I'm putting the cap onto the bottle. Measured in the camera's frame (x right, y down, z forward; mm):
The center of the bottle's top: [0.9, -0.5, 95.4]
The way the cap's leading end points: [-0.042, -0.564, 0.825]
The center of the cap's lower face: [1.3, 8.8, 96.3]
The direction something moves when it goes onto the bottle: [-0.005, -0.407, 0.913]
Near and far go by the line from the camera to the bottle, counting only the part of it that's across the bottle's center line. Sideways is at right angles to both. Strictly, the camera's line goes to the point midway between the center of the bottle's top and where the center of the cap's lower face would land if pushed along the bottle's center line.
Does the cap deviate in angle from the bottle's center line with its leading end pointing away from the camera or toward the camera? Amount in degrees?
toward, 10 degrees

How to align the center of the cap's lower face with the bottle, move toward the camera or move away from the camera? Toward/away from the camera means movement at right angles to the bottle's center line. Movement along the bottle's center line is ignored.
toward

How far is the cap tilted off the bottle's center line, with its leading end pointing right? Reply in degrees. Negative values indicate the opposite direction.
-2
